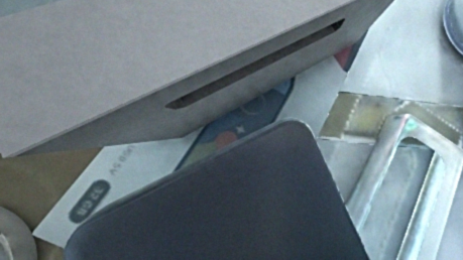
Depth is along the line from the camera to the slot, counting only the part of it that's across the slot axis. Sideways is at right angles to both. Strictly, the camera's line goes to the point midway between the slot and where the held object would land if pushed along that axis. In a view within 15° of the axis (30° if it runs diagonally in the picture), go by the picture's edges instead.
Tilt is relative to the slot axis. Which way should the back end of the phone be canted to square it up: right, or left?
It should be canted right.

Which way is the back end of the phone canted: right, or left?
It's canted left.

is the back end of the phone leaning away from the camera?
yes

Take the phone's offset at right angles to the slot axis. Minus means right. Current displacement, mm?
35.2 mm
